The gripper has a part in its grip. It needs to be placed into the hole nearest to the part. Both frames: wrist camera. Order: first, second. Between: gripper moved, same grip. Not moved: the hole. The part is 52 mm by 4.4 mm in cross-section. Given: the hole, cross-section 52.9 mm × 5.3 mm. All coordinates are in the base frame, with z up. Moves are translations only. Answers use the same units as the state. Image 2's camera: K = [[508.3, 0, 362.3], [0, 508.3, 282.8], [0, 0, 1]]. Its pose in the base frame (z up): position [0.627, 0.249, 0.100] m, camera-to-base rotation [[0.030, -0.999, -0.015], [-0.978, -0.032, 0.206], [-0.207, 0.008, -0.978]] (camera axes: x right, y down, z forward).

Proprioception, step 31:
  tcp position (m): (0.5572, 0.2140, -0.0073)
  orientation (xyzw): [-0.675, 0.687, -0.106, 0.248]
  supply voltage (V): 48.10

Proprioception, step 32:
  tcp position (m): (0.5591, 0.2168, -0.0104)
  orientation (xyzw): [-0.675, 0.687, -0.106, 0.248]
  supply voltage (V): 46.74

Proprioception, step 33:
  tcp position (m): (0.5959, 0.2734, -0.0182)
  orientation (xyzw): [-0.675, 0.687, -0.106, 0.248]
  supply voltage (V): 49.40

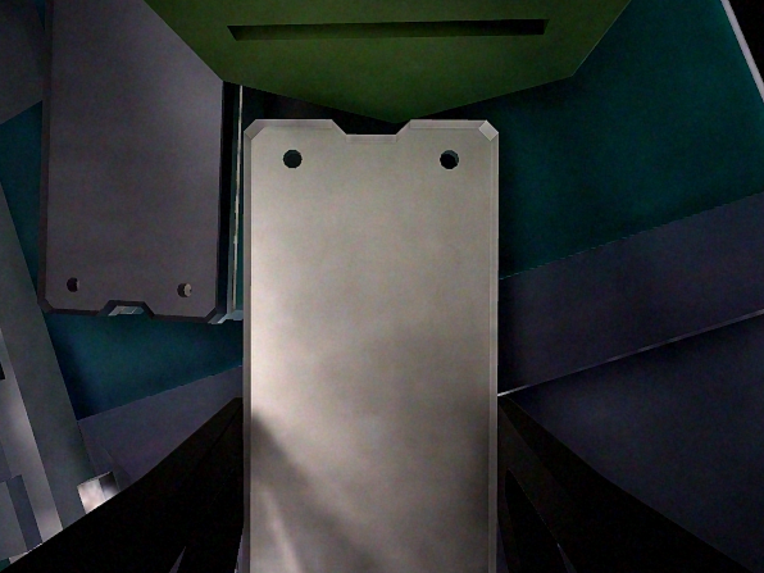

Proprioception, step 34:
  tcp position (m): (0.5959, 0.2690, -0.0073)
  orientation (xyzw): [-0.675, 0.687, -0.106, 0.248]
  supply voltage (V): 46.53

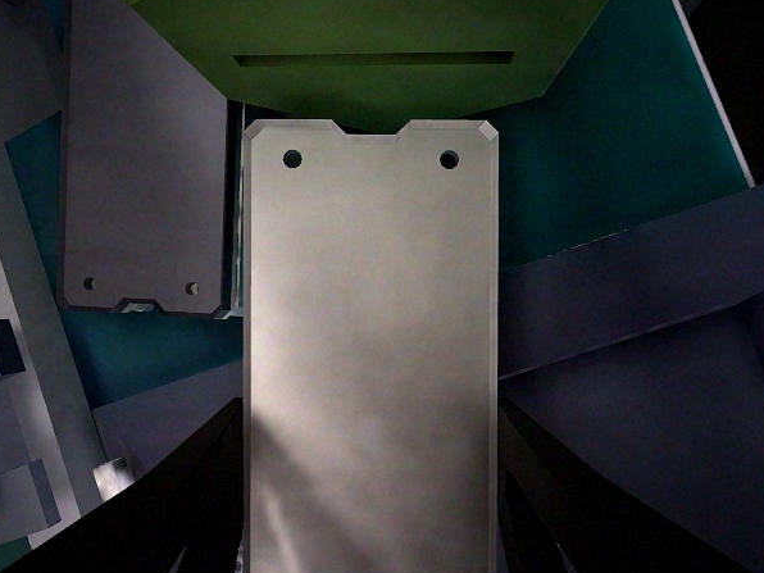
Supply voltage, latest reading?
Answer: 46.53 V

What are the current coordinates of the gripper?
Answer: (0.5959, 0.2690, -0.0073)

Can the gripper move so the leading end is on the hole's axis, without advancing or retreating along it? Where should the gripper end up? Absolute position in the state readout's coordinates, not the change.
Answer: (0.5959, 0.2678, 0.0006)

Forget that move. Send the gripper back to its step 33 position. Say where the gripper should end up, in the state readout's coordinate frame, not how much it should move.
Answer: (0.5959, 0.2734, -0.0182)
